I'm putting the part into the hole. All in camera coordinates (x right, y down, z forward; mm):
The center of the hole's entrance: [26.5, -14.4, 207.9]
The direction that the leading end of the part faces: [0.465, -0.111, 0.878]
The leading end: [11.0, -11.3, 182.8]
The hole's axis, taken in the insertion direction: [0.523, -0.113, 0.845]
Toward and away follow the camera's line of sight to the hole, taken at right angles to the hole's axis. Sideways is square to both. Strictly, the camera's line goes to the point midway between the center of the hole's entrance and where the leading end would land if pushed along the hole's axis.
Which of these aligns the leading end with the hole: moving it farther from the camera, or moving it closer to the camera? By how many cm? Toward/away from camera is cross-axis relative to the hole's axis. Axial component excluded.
0.00 cm
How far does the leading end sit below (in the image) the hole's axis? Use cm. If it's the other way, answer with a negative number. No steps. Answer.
-0.02
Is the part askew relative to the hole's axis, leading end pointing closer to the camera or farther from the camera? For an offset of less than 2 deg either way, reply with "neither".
Farther
